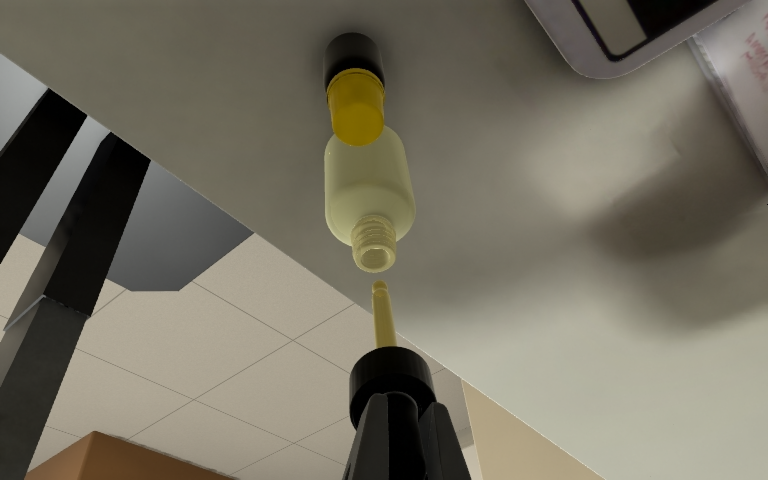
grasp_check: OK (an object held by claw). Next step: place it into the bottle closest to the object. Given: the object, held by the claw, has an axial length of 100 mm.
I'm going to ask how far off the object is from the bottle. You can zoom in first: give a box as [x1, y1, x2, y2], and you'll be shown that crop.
[300, 220, 440, 360]
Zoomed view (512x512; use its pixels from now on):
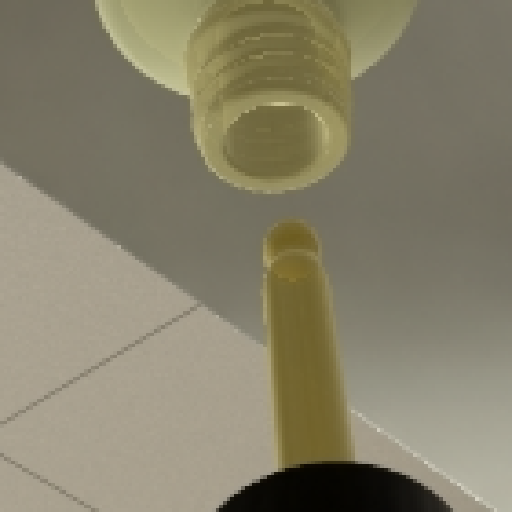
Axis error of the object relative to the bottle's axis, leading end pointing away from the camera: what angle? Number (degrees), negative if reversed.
+22.3
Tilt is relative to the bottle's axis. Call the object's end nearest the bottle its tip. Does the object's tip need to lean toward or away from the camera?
It needs to lean toward the camera.
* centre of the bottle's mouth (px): (276, 142)
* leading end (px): (290, 237)
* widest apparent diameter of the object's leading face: 53 px
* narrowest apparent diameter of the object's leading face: 47 px
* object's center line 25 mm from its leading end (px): (303, 354)
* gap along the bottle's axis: 14 mm
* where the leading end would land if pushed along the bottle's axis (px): (281, 144)
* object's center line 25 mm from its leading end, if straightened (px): (310, 430)
